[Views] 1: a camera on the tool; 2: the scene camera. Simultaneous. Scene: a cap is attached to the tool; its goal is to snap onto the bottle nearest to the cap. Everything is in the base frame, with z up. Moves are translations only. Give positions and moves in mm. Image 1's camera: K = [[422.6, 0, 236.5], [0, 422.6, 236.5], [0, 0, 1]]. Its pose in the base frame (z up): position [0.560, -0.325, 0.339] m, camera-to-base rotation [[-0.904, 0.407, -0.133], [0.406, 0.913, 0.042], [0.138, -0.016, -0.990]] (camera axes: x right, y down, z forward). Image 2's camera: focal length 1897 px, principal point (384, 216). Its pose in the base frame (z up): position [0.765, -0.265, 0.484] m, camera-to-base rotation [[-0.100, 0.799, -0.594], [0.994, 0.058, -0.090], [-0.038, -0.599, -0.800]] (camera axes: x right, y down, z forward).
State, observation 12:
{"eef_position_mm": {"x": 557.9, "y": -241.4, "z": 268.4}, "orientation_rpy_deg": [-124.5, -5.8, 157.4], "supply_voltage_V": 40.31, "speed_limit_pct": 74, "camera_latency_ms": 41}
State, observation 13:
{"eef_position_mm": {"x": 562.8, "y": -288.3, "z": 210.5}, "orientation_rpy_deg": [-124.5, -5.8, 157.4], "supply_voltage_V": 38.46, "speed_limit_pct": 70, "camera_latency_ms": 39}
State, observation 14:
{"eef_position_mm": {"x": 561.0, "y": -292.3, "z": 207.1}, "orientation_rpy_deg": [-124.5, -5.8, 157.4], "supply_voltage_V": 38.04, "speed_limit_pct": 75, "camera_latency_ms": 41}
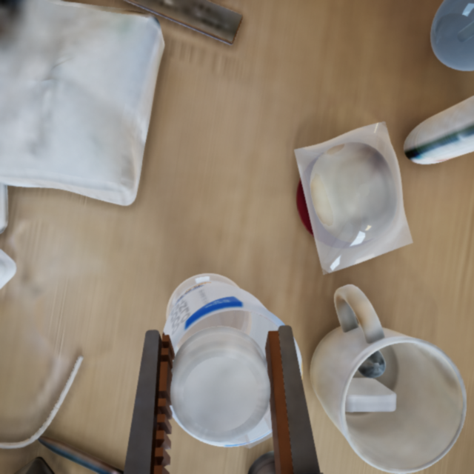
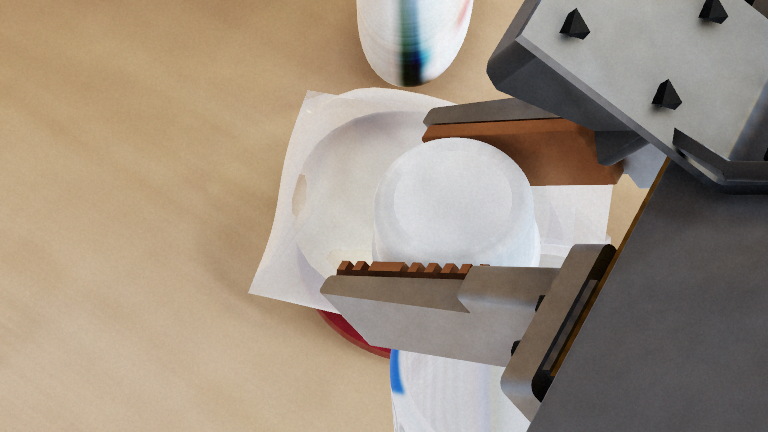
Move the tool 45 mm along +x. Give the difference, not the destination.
{"x": 45.0, "y": 0.0, "z": 0.0}
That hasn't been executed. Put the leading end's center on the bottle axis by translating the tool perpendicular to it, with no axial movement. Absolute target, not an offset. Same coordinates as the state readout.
{"x": 557.7, "y": -276.0, "z": 207.1}
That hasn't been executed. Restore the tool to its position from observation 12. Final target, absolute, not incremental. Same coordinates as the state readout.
{"x": 557.9, "y": -241.4, "z": 268.4}
